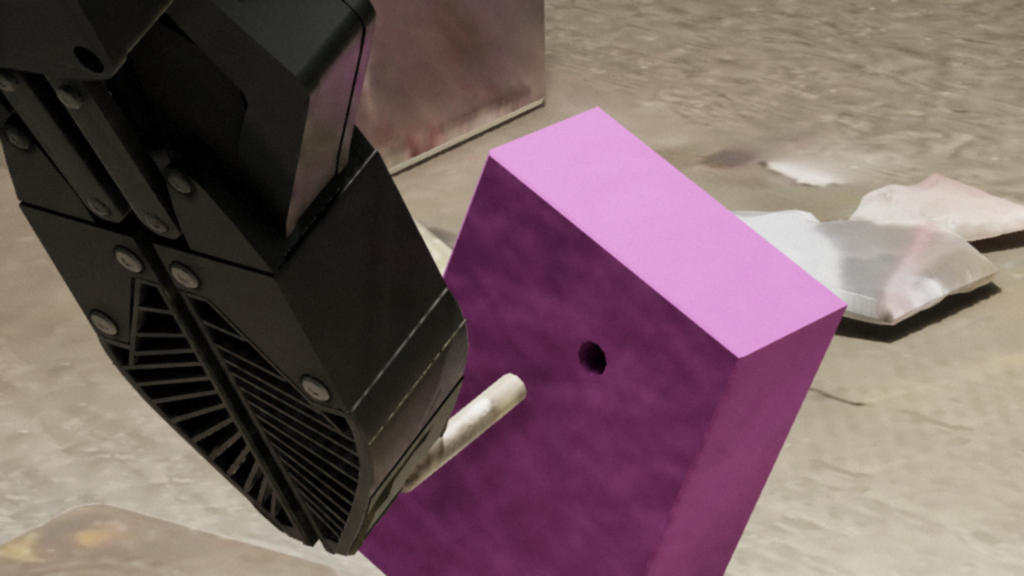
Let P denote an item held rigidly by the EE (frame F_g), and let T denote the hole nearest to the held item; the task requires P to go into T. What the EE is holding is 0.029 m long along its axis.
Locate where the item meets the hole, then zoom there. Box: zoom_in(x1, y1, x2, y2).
zoom_in(340, 256, 660, 576)
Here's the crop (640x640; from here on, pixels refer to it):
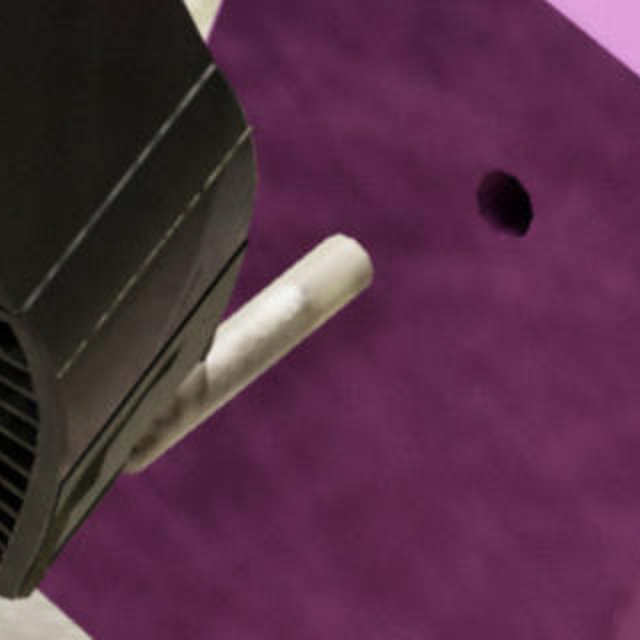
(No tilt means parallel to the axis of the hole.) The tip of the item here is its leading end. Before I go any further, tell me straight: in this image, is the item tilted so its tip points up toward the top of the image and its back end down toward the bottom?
Yes
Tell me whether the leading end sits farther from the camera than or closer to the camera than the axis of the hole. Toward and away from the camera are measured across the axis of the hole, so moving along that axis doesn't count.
farther
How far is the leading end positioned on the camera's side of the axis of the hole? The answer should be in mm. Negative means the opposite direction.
-2.0
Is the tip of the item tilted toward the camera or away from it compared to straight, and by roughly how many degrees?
Toward the camera, 5°
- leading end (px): (349, 261)
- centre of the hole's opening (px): (504, 205)
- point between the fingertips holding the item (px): (115, 477)
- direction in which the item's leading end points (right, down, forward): [0.61, -0.47, 0.63]
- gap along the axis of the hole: 16.6 mm
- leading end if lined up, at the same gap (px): (371, 268)
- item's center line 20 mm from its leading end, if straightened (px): (181, 340)
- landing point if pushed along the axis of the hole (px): (482, 198)
